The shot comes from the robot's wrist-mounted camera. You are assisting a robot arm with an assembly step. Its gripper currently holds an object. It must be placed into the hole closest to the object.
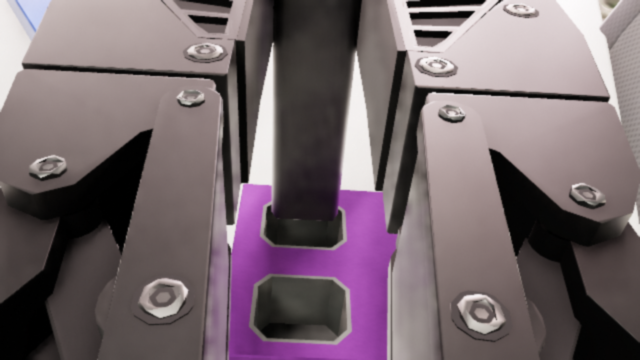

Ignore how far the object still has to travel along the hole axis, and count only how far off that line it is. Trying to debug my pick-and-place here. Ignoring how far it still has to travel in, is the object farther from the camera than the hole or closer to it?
Farther
